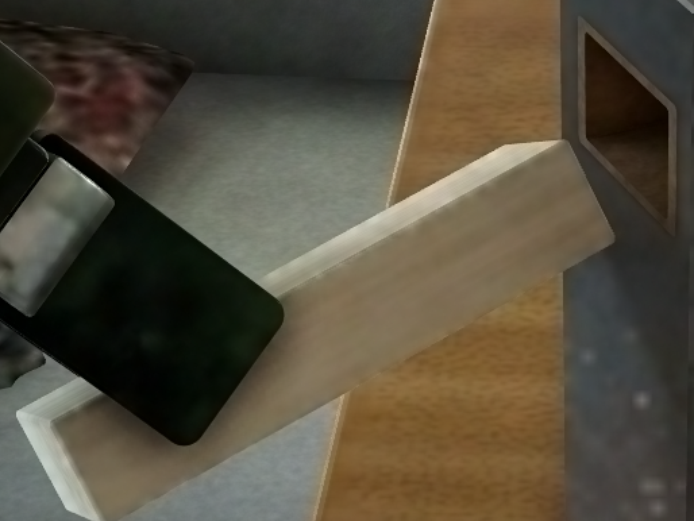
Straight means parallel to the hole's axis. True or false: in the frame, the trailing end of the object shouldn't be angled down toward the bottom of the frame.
True
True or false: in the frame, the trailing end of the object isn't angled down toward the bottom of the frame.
False
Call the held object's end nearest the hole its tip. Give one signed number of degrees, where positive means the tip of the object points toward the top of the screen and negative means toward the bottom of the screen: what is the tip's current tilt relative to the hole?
16
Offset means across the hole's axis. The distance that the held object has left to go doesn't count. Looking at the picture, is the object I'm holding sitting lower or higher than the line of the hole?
lower
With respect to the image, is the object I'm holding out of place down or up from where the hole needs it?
down
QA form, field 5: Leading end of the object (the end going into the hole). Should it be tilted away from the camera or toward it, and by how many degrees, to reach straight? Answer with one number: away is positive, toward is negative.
2°
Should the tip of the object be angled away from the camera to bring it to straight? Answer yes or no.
yes
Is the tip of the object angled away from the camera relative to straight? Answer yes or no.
no
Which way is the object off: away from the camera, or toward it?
away
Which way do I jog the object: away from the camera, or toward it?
toward
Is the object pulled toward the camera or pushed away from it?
pushed
